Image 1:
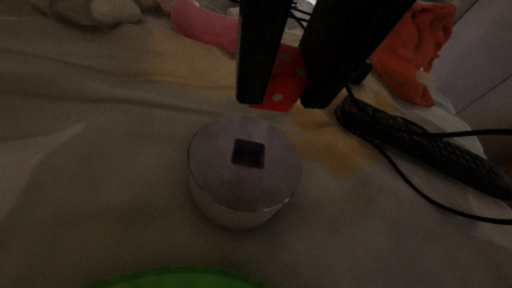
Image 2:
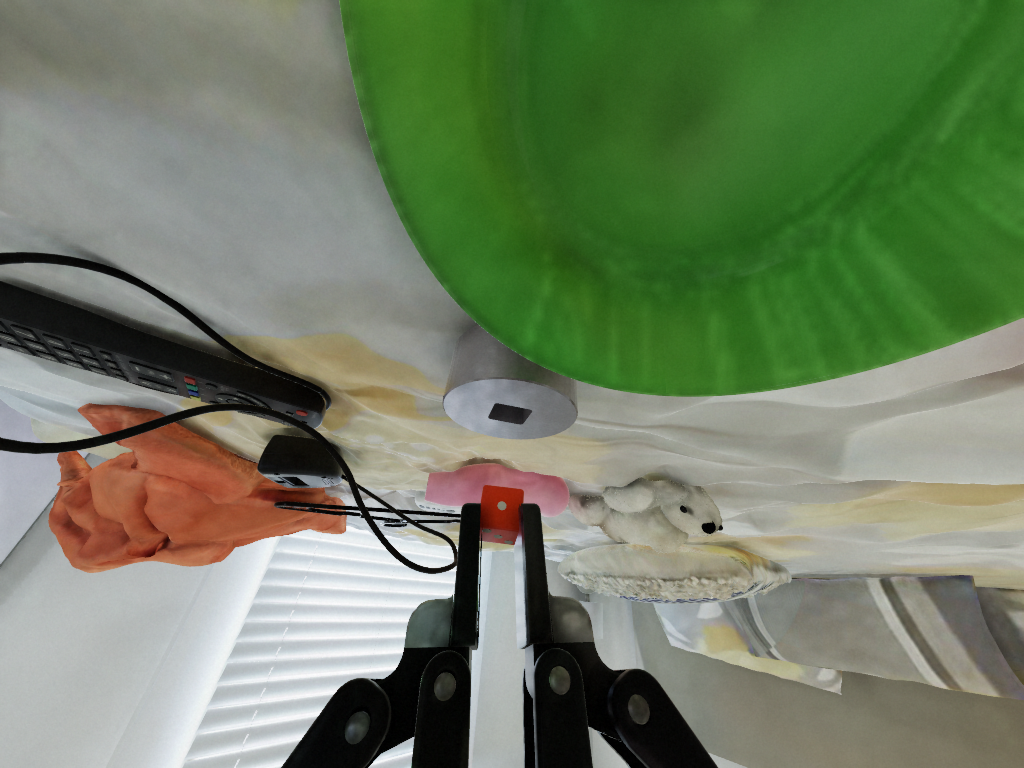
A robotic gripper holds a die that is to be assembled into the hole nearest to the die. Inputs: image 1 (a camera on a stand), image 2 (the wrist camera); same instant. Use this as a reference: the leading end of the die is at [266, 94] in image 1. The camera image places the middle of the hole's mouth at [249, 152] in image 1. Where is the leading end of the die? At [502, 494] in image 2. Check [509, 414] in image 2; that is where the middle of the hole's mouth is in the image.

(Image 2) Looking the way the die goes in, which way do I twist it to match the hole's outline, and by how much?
Clockwise, 10°

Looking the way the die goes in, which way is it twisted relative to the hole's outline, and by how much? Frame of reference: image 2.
Counterclockwise, 10°

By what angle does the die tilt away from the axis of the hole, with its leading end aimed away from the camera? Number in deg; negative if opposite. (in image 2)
14

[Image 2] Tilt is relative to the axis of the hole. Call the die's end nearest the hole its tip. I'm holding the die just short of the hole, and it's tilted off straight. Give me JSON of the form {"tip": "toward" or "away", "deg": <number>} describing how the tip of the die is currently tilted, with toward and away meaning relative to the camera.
{"tip": "away", "deg": 14}

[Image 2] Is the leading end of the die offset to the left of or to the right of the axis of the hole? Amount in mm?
0.3 mm right

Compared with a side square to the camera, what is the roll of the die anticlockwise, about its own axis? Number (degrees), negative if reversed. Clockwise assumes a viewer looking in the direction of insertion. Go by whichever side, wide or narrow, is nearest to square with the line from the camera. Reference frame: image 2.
-2

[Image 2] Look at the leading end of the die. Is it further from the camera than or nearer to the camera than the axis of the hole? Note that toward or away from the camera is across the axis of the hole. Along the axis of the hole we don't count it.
Further

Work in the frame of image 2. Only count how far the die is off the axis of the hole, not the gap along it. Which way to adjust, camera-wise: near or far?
Near.
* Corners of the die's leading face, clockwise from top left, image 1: [245, 75], [283, 82], [288, 114], [246, 109]
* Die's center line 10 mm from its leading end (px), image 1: [277, 73]
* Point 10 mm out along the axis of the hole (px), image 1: [253, 140]
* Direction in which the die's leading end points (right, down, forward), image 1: [-0.28, 0.42, 0.86]
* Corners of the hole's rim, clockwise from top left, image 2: [494, 402], [533, 410], [522, 425], [487, 418]
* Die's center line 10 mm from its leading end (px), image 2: [499, 520]
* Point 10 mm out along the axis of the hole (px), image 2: [507, 436]
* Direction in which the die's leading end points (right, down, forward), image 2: [0.08, -0.70, 0.71]
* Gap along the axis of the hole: 33.4 mm
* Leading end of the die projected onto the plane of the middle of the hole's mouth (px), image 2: [510, 416]
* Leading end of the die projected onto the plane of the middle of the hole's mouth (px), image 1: [248, 149]
